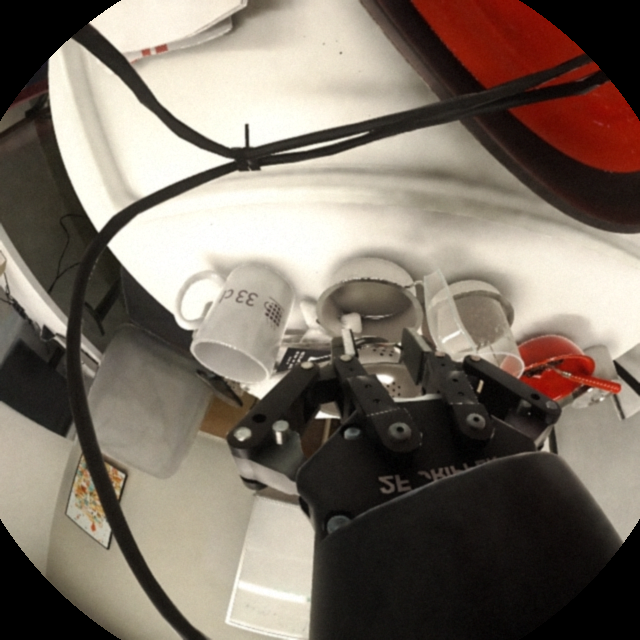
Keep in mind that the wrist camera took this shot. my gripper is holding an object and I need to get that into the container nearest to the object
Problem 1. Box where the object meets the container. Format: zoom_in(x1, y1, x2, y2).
zoom_in(250, 210, 450, 410)
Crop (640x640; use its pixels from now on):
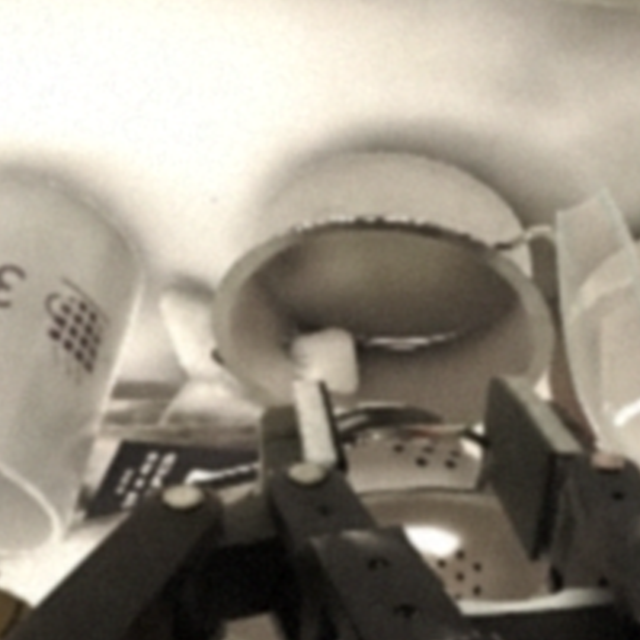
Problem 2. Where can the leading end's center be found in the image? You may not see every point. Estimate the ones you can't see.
(365, 465)
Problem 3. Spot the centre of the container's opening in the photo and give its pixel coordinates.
(380, 346)
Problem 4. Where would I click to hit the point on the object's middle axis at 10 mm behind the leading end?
(368, 496)
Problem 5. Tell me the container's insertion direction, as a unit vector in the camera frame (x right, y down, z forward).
[0.19, -0.78, 0.60]
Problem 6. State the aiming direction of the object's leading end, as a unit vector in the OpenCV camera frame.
[0.00, -0.74, 0.67]
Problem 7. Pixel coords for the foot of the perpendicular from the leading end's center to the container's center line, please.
(371, 441)
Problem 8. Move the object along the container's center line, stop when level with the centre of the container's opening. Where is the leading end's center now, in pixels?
(374, 372)
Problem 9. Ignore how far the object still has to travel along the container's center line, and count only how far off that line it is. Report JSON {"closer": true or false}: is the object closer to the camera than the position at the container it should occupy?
{"closer": false}
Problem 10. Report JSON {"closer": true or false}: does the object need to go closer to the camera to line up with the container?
{"closer": true}
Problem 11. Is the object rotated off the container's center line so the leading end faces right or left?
left
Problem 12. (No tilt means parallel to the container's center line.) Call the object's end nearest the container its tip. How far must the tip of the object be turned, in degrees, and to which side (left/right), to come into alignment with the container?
11 degrees, right
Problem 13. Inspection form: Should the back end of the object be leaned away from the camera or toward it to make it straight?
The back end should be leaned 3° away from the camera.
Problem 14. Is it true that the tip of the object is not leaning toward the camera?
Yes
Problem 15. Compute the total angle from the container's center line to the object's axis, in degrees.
11°
